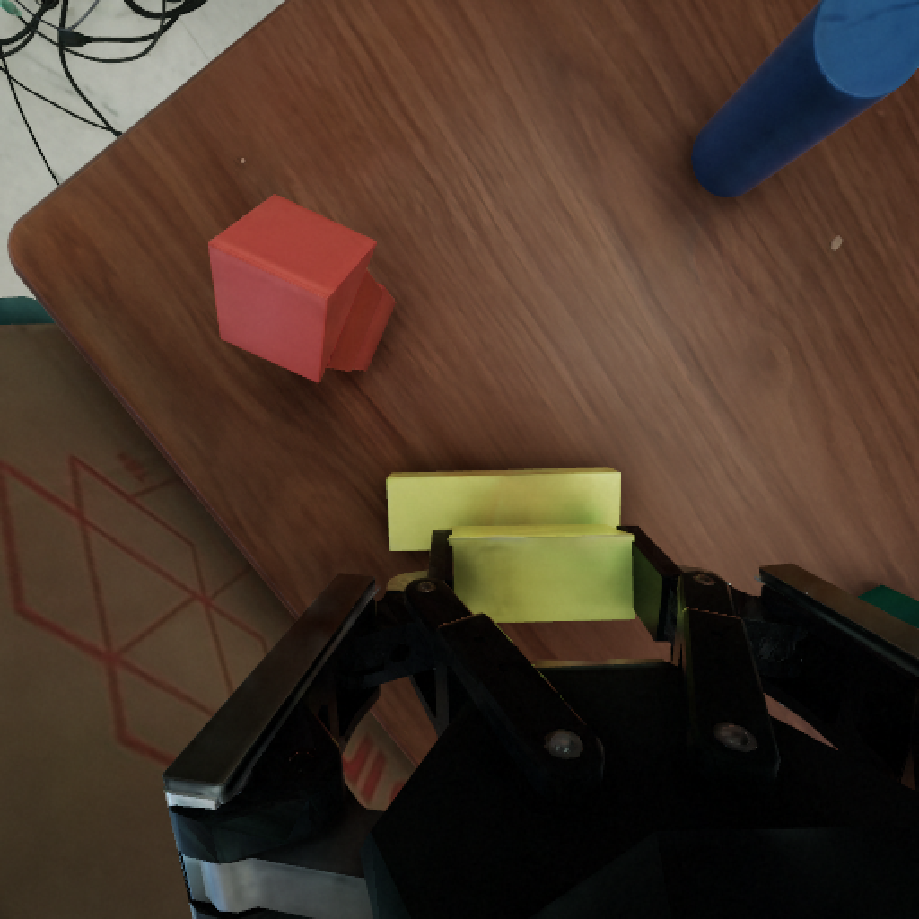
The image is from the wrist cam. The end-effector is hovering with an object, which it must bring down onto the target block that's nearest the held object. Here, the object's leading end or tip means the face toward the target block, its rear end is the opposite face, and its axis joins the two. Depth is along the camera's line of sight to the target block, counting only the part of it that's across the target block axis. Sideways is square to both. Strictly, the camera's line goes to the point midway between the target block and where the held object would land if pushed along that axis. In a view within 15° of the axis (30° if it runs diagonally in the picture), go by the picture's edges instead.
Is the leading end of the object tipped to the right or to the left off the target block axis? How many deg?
Left, 3°
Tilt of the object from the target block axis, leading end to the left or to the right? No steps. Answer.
Left
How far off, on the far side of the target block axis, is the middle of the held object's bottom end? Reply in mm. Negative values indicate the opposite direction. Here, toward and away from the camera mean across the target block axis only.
20.1
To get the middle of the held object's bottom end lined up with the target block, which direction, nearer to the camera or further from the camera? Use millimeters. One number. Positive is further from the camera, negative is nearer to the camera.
-20.1
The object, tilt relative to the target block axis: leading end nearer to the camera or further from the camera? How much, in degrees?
Further, 7°
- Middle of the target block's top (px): [504, 512]
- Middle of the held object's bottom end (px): [527, 560]
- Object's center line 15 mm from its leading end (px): [534, 570]
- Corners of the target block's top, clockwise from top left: [385, 477], [621, 471], [619, 546], [389, 552]
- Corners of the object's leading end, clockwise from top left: [448, 526], [605, 523], [606, 594], [450, 598]
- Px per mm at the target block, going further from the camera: 2.5
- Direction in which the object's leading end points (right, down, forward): [-0.02, -0.01, 1.00]
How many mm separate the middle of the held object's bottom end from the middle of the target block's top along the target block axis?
Can't tell exactly from this far: about 0 to 7 mm. A closer look would help.
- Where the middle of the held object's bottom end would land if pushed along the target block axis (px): [526, 557]
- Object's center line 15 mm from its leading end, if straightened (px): [534, 575]
